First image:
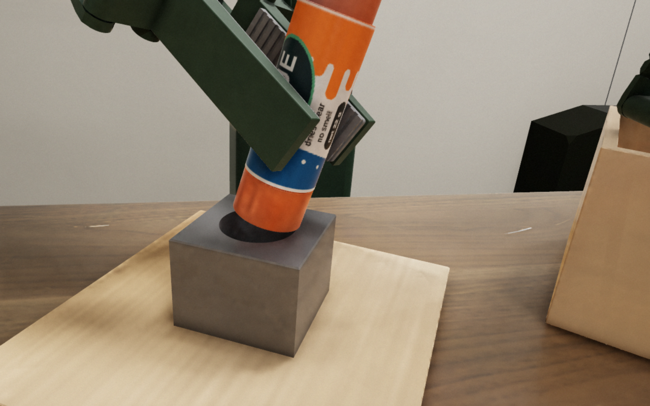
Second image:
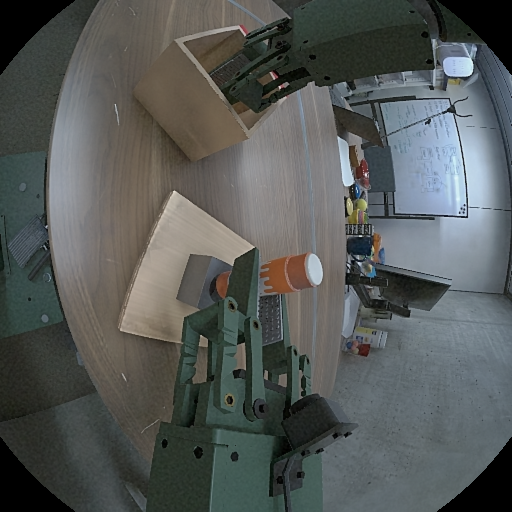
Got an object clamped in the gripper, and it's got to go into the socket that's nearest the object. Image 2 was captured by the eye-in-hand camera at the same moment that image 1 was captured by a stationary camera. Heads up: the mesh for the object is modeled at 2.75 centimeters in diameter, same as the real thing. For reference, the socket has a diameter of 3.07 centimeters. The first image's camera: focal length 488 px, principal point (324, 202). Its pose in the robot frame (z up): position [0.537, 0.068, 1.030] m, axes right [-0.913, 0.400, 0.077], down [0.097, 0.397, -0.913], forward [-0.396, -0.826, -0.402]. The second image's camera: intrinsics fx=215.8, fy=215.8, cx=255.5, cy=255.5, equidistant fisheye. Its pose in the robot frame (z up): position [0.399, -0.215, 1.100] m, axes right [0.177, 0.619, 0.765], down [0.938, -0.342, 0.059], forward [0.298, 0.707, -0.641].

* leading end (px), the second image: (227, 286)
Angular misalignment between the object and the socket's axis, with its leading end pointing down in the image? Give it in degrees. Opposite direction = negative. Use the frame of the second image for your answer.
14.8
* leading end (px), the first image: (267, 214)
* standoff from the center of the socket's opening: 0.0055 m
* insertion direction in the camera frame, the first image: [-0.08, 0.91, 0.40]
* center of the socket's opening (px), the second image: (221, 288)
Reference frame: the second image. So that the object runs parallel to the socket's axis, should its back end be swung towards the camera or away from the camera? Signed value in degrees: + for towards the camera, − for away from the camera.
-5.2
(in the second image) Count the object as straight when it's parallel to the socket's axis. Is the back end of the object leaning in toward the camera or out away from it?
toward
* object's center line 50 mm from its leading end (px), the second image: (266, 278)
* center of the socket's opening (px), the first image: (258, 224)
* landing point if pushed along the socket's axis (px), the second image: (223, 285)
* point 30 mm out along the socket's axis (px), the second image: (243, 294)
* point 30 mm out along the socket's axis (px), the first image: (260, 152)
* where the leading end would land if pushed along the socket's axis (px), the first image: (266, 227)
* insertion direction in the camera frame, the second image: [-0.77, -0.06, 0.64]
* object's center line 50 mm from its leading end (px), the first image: (309, 92)
